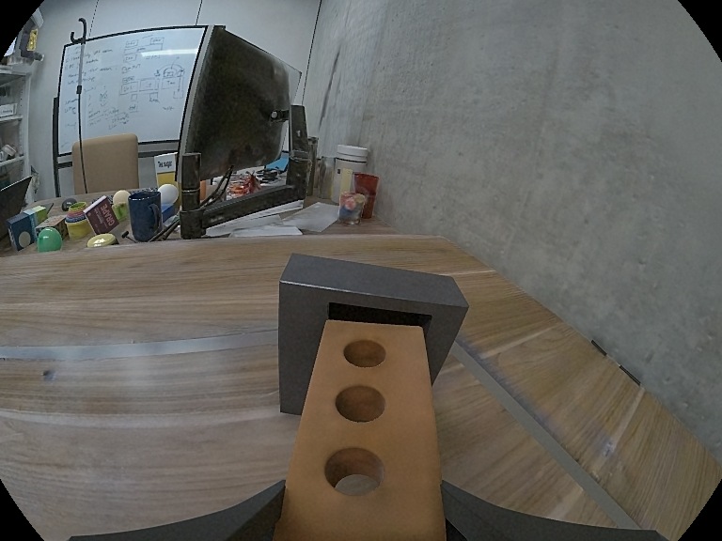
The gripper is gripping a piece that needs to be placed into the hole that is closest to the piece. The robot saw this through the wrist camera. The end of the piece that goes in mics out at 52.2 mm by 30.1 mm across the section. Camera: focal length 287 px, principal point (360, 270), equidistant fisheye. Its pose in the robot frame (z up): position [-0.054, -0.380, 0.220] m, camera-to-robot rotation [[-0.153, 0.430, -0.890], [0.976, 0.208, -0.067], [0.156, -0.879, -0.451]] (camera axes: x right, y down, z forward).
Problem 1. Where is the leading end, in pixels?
(374, 343)
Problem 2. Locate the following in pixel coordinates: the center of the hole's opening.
(377, 335)
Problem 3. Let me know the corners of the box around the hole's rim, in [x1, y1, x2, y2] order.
[321, 301, 436, 362]
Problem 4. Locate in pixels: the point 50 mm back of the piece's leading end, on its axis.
(369, 422)
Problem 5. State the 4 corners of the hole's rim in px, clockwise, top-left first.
(328, 301), (436, 315), (417, 362), (321, 352)
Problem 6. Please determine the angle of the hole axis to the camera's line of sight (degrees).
41°
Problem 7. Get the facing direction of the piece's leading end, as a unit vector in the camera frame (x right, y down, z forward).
[0.08, -0.48, 0.87]
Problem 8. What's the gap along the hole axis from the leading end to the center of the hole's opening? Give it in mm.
2.6 mm
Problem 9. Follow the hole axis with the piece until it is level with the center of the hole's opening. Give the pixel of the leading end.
(374, 340)
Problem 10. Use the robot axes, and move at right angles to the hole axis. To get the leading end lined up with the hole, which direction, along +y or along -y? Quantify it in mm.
+y, 0.9 mm
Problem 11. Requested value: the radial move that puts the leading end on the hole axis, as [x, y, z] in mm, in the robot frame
[-0.2, 0.9, 3.8]
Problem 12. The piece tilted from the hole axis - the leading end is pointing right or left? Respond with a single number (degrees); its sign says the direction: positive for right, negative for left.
5
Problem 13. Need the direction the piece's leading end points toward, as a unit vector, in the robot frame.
[-1.00, -0.08, 0.04]
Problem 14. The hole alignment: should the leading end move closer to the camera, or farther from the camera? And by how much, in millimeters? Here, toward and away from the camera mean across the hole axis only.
Closer, 3.4 mm
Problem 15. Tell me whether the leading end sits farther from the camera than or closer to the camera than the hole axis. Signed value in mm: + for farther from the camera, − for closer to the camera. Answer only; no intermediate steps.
3.4
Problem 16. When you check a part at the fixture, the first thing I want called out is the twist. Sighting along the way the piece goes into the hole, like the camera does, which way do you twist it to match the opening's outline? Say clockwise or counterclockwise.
clockwise
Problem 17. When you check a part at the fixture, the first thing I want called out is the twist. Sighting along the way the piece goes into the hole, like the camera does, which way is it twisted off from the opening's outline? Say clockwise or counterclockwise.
counterclockwise
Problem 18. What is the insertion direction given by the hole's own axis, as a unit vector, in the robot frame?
[-0.99, -0.17, 0.00]
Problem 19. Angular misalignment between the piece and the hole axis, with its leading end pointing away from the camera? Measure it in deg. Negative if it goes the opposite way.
-1
